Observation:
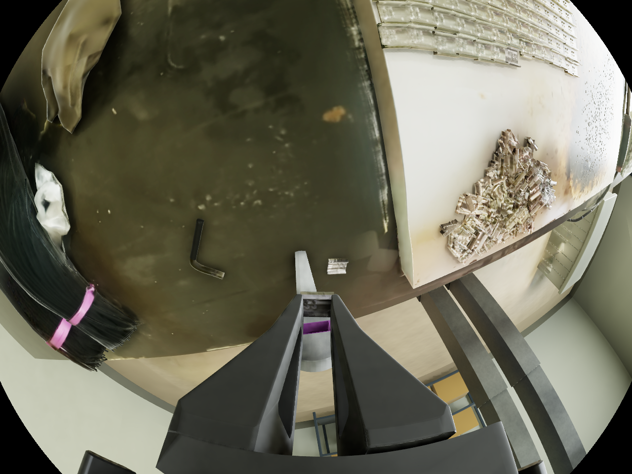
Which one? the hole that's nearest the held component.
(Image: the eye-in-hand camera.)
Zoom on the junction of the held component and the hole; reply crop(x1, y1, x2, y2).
crop(260, 260, 360, 360)
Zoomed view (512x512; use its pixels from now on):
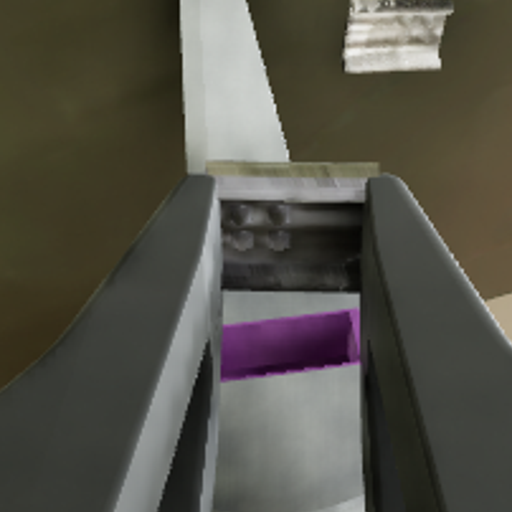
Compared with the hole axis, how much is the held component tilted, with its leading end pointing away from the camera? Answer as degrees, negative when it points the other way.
-6
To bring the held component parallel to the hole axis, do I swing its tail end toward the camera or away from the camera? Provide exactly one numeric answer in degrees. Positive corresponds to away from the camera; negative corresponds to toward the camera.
-6
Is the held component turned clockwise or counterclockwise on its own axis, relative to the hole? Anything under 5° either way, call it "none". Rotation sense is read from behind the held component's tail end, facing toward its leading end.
Clockwise
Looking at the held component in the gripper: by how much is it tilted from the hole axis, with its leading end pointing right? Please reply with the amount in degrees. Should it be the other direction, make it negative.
-1
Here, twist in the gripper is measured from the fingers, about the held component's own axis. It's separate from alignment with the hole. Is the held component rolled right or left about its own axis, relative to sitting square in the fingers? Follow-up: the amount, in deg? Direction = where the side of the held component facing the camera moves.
Left, 1°
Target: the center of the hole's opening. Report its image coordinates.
(268, 347)
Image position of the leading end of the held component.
(292, 282)
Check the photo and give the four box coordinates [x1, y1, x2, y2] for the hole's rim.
[179, 311, 360, 383]
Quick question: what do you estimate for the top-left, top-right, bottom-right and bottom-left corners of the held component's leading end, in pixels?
(212, 265), (373, 268), (374, 298), (209, 295)
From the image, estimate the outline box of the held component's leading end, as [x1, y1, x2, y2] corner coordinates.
[209, 265, 374, 298]
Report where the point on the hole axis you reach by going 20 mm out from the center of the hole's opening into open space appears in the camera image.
(261, 220)
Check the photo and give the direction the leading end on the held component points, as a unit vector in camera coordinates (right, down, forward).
[0.01, 0.89, 0.45]
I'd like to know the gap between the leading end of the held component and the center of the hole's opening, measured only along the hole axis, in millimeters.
11.9 mm
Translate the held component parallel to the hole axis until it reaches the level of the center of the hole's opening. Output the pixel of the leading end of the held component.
(294, 353)
